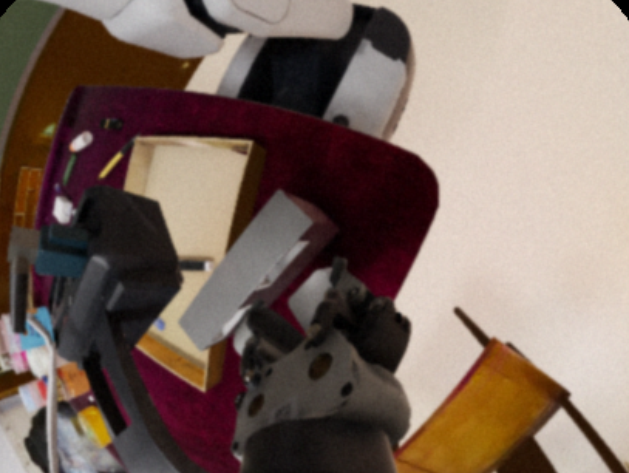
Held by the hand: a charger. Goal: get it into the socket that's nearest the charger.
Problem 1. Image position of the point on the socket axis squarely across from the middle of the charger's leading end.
[305, 289]

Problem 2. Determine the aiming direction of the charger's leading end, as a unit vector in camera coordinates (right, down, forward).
[-0.53, -0.78, 0.33]

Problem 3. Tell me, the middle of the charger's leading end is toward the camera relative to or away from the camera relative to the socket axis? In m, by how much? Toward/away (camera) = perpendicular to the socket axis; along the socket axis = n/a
Hard to tell from this view: somewhere between 0.0110 m toward and 0.0110 m away. A closer look or another angle would help.

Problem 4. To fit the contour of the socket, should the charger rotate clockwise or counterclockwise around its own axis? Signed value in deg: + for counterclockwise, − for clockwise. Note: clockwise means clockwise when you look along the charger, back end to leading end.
-16.3

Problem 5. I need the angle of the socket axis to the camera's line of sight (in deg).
76.7 deg

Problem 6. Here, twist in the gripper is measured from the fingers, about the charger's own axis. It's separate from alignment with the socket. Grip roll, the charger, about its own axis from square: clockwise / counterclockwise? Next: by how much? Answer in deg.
Counterclockwise, 16.5 deg

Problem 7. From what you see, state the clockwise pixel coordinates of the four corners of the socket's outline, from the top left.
[295, 244], [306, 244], [271, 283], [258, 287]

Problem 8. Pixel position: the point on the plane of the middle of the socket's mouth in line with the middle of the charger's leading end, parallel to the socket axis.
[287, 258]

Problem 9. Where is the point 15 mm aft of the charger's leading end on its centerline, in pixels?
[321, 299]

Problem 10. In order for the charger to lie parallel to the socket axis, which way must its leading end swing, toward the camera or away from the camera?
Toward

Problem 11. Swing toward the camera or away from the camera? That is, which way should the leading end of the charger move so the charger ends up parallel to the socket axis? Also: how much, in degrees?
Toward, 10.4 deg

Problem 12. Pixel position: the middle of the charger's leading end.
[310, 283]

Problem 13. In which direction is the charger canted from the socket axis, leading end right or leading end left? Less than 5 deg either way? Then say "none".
Right
